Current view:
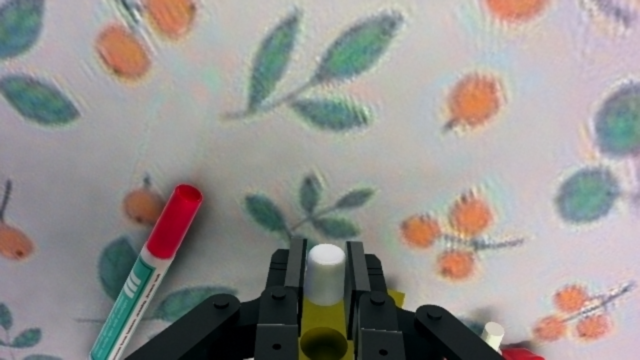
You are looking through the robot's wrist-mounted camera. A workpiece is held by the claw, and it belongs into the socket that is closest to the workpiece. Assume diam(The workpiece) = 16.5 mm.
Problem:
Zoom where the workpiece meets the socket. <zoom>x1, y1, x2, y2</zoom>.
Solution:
<zoom>220, 190, 390, 360</zoom>
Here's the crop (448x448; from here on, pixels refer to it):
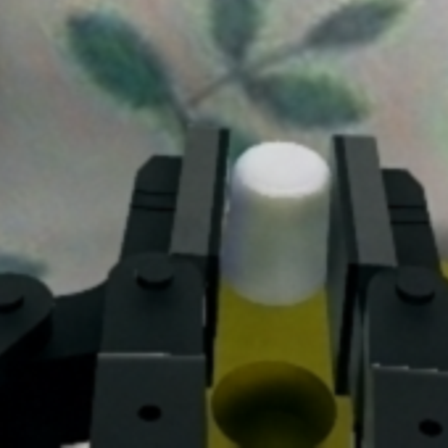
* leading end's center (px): (274, 268)
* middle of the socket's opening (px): (274, 406)
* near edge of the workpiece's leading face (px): (270, 306)
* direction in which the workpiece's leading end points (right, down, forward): [-0.05, 0.87, 0.50]
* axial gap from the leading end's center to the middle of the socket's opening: 33.2 mm
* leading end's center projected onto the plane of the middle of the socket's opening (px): (259, 422)

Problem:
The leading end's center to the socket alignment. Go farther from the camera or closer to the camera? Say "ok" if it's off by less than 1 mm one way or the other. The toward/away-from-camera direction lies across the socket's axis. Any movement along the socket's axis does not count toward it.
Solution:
farther

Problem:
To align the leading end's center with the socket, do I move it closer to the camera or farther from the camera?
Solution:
farther

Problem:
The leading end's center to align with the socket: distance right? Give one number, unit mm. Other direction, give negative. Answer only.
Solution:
2.1

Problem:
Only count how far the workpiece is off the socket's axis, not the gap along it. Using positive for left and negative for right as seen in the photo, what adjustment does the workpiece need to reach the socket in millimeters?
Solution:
-2.1 mm

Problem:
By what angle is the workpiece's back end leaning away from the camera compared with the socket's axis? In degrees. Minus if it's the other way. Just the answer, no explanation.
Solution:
-2
